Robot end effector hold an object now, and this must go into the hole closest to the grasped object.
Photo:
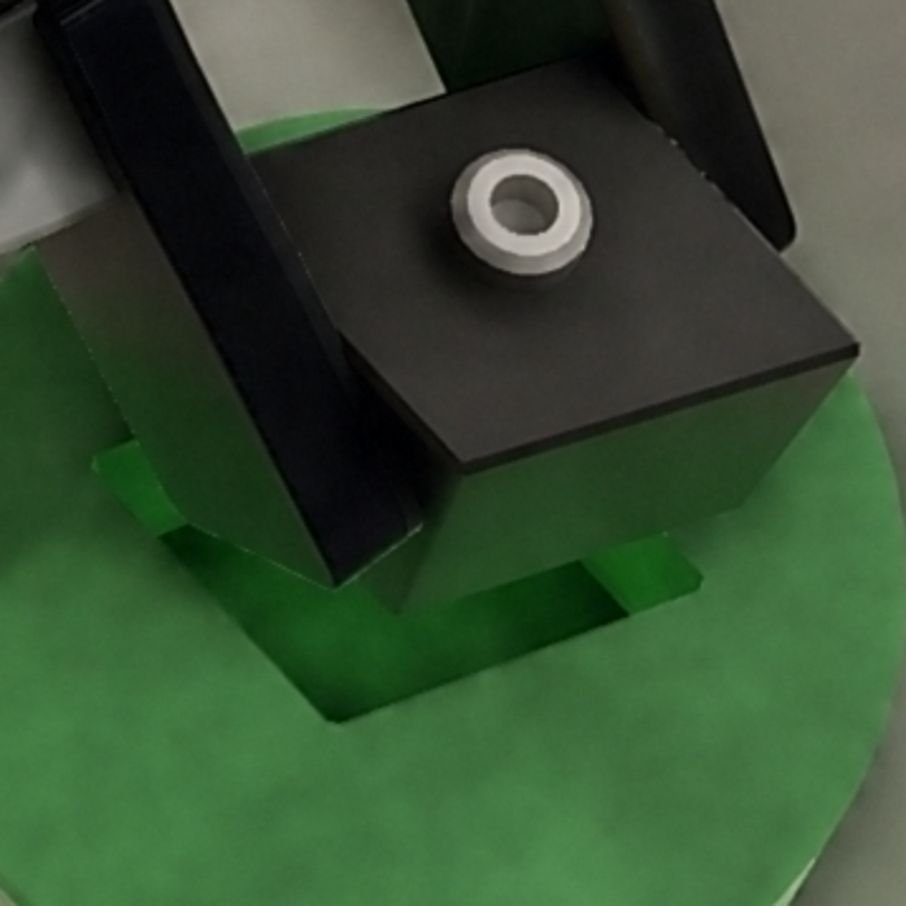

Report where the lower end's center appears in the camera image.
[452, 432]
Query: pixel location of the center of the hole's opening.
[393, 521]
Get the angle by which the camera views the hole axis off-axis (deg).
25 degrees
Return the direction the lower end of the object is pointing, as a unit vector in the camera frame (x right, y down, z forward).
[-0.14, 0.46, 0.88]
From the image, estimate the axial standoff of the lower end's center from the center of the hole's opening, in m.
0.0096 m
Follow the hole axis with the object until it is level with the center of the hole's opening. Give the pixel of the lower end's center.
[449, 494]
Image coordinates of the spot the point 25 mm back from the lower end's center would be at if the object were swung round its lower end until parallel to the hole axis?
[465, 233]
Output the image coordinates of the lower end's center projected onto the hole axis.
[393, 460]
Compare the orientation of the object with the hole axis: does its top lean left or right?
Right
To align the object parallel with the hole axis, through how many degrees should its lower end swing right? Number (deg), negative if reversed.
8
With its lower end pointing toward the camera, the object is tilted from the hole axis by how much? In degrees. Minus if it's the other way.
-3
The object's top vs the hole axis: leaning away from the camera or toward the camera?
Toward
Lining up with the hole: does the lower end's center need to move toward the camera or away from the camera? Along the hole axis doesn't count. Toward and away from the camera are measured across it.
Toward
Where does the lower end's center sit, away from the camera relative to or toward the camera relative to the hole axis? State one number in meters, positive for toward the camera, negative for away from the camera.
-0.0022
